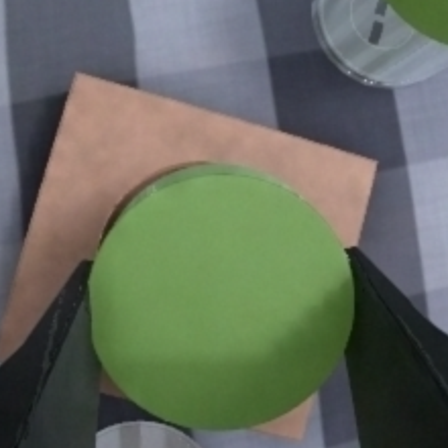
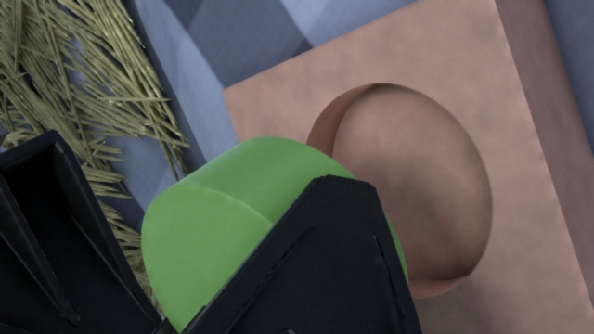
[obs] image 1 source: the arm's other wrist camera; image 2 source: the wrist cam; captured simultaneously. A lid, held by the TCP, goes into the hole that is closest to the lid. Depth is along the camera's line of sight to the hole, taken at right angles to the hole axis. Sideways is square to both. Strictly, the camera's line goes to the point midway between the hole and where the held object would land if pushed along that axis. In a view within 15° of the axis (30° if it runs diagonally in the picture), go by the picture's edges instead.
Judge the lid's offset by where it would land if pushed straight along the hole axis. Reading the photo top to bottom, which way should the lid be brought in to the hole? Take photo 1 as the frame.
Toward the top

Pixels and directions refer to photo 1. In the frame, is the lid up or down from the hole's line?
It's down from the line in the frame.

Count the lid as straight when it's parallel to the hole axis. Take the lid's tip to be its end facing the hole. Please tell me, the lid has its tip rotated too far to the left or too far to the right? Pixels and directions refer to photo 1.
Too far to the right.

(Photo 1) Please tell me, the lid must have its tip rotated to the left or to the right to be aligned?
To the left.

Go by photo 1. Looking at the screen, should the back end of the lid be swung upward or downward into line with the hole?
upward

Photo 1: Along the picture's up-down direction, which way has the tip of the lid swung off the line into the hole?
Upward
